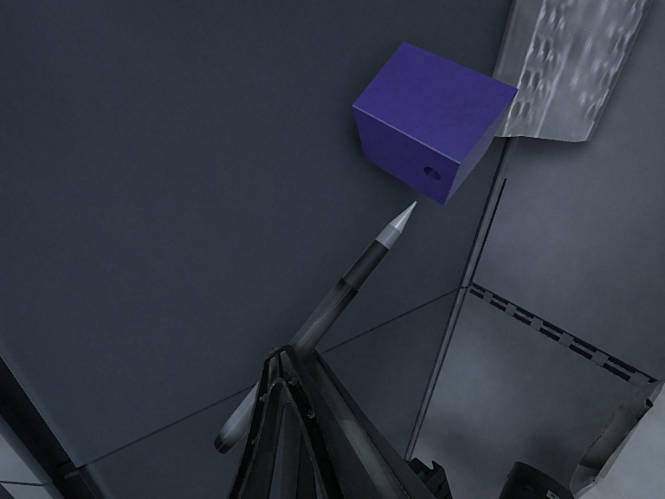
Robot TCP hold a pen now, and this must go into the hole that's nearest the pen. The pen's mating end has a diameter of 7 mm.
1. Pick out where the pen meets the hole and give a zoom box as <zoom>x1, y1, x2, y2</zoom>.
<zoom>370, 160, 500, 290</zoom>
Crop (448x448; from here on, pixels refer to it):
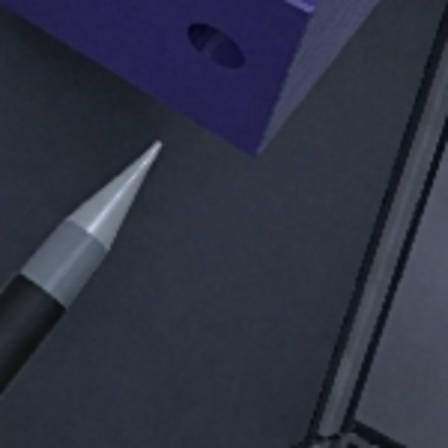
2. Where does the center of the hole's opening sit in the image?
x=215, y=46
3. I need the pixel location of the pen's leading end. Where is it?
x=159, y=143
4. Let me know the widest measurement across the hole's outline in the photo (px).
68
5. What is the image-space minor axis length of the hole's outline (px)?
31
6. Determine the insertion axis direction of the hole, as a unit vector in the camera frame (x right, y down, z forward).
[0.62, -0.78, 0.03]
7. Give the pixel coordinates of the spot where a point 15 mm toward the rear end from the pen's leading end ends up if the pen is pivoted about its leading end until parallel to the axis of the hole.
x=86, y=236
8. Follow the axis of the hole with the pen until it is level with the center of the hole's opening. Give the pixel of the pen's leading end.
x=242, y=37
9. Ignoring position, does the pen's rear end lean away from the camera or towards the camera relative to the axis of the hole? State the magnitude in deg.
2 degrees away
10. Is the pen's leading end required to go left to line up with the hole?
Yes
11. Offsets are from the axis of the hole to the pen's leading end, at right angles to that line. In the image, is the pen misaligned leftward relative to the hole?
No
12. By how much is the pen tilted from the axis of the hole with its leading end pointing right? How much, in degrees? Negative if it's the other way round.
0
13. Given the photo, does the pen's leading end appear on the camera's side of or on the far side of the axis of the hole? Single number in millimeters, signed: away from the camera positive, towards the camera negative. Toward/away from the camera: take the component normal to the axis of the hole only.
-6
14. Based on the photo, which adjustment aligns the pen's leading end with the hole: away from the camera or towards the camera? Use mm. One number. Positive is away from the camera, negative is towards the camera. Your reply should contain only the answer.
6
